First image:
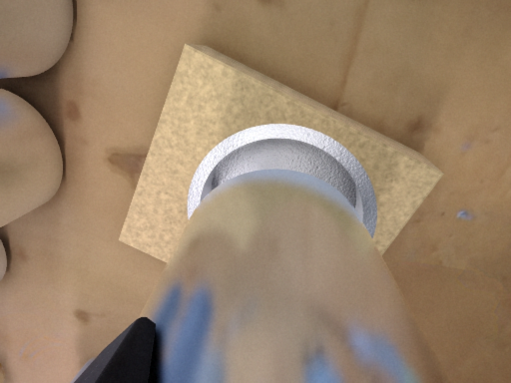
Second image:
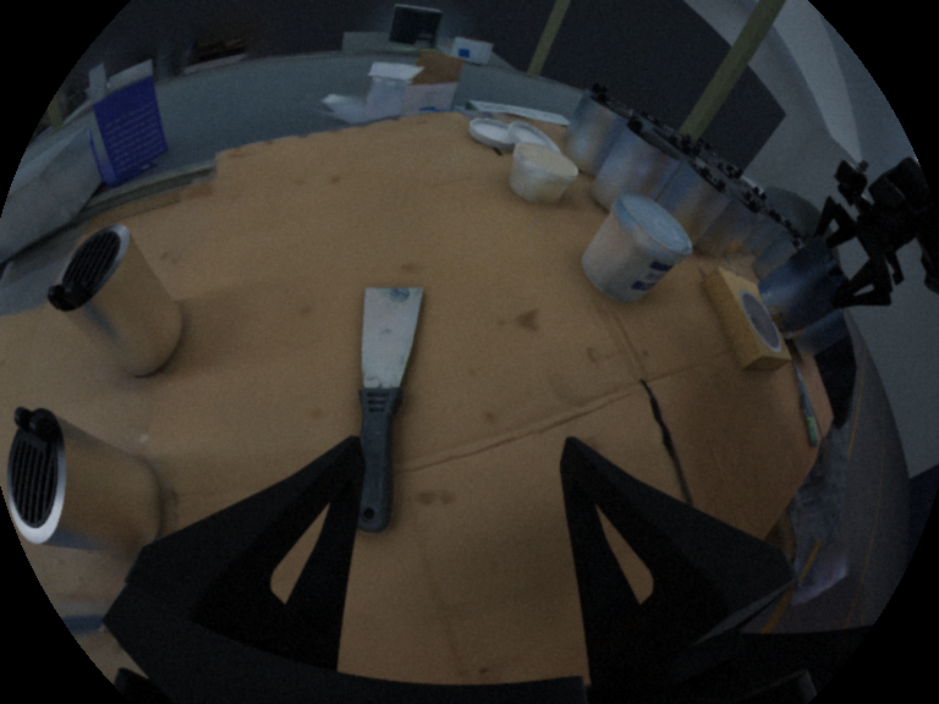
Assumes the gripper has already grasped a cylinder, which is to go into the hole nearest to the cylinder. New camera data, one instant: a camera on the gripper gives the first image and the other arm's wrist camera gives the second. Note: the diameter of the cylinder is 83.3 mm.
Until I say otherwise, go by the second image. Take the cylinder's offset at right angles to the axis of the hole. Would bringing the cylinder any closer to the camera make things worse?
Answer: Yes
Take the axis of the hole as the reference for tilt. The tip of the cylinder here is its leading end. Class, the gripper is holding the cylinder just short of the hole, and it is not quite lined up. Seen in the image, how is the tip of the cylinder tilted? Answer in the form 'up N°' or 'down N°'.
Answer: up 5°
